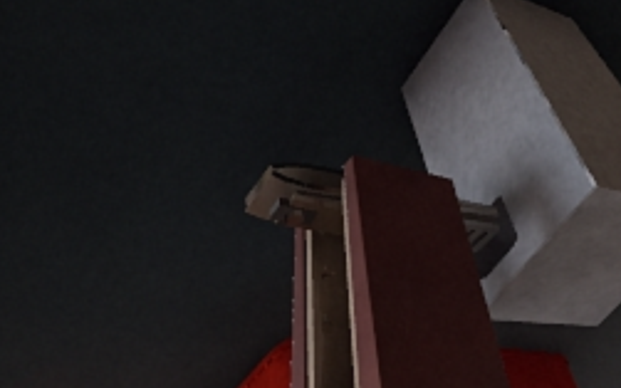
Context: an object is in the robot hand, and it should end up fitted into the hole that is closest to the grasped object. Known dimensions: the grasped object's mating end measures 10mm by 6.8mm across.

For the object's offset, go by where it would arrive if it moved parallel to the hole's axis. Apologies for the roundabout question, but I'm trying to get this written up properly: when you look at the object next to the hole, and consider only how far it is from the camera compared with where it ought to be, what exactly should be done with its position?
Move it farther from the camera
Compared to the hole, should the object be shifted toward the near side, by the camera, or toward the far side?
Toward the far side, 2 mm.
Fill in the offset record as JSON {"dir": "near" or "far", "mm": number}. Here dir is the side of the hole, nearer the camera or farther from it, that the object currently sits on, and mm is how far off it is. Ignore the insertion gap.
{"dir": "near", "mm": 2}
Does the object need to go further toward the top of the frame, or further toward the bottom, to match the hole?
Further toward the bottom
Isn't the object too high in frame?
Yes
